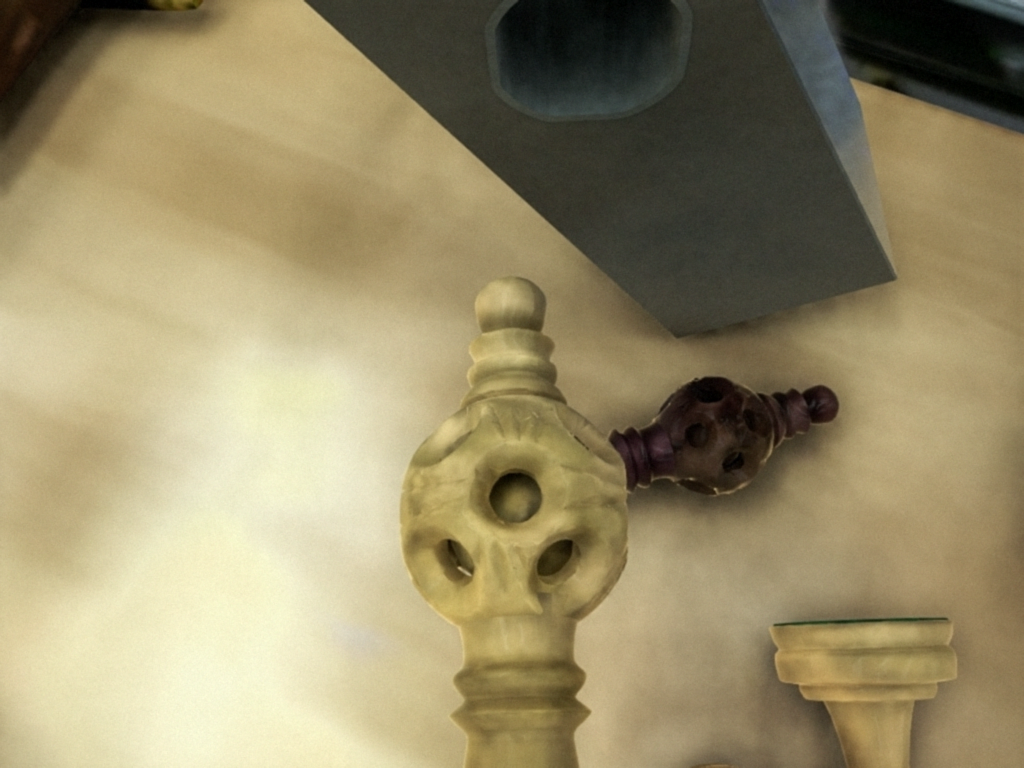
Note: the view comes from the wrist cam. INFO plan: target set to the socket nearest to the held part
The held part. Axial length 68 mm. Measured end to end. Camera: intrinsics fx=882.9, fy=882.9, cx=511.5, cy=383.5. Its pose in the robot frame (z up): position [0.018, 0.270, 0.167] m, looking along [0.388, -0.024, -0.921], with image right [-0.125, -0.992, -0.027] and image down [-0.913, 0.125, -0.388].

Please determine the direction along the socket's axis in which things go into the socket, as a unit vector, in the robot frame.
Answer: [0.99, -0.11, 0.00]

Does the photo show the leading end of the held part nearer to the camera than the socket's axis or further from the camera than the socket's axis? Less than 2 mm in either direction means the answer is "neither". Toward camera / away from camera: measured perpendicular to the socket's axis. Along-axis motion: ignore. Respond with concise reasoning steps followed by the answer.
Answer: Leading end at (510,282), socket at (588,53)
Gap along the axis ≈ 33.0 mm
Pushed straight in, it lands at (505,42)
Its miss has a component of 16.5 px nearer to the camera
Scale that way ≈ 6.06 px/mm
Offset = 16.5 / 6.06 = 2.7 mm
So: Nearer

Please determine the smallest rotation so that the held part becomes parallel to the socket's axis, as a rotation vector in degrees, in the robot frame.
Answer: [0, 0, -1]

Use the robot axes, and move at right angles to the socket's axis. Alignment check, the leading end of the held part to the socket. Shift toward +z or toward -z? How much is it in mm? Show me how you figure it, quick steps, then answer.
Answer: Move to the right ≈ 9.9 mm, along [-0.11, -0.99, 0.04]
Move further from the camera ≈ 2.7 mm, along [0.00, -0.04, -1.00]
z: 9.9 × 0.04 + 2.7 × -1.0 = -2.3 mm
So: -z, 2.3 mm

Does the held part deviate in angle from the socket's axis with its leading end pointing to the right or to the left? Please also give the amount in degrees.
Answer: Left, 1°

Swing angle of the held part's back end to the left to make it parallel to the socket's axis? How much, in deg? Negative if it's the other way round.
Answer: 1
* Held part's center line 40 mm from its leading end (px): (523,678)
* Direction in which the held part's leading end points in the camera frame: [-0.03, -0.92, 0.39]
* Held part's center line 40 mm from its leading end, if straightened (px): (518,678)
